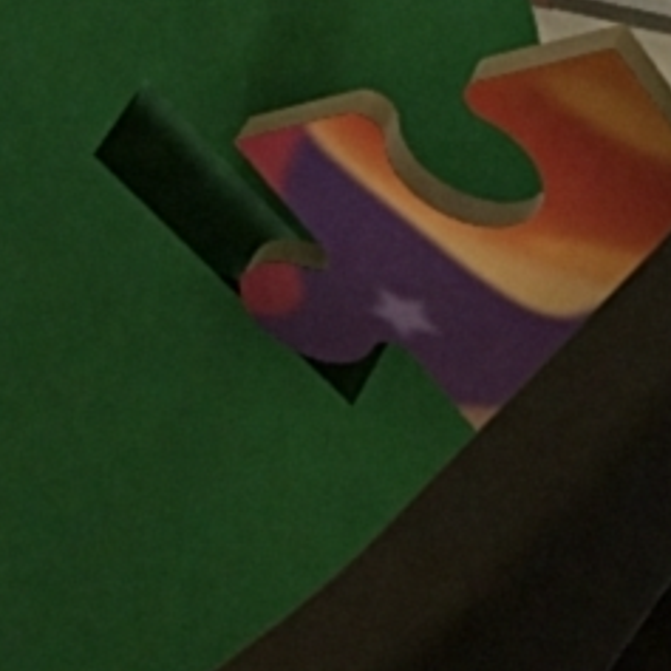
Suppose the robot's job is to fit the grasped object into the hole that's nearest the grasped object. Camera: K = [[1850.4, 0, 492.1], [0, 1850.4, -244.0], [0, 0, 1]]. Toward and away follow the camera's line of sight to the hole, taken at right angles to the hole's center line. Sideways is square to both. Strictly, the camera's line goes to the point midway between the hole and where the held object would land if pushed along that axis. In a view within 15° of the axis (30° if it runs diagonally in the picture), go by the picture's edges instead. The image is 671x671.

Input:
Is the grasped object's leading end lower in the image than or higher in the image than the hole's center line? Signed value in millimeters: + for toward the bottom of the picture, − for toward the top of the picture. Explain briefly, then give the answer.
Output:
Leading end at (262, 309), hole at (256, 253)
Gap along the axis ≈ 1.5 mm
Pushed straight in, it lands at (247, 304)
Its miss has a component of 50.9 px toward the bottom of the picture
Scale that way ≈ 15.35 px/mm
Offset = 50.9 / 15.35 = 3.3 mm
Answer: 3.3
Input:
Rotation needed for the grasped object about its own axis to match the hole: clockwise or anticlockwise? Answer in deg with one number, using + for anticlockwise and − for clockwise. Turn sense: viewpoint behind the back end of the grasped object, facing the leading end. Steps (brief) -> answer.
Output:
Across its leading end, its midline runs from (231, 274) to (292, 344)
Matched to the hole, that would run from (227, 282) to (295, 336)
So it's rolled about 11° clockwise
Answer: 11
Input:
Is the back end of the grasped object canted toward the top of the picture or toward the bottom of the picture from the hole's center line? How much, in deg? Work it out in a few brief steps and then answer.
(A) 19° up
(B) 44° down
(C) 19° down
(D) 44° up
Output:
Leading end at (262, 309)
30 mm back along its center line: (617, 251)
If it were straight, that would be at (621, 443)
The difference has a component of 178.6 px toward the top of the picture
At about 18.0 px/mm, that's 178.6 / 18.0 = 9.9 mm
Its back end leans asin(9.9 / 30) = 19° that way, so its leading end points toward the bottom of the picture
Answer: A
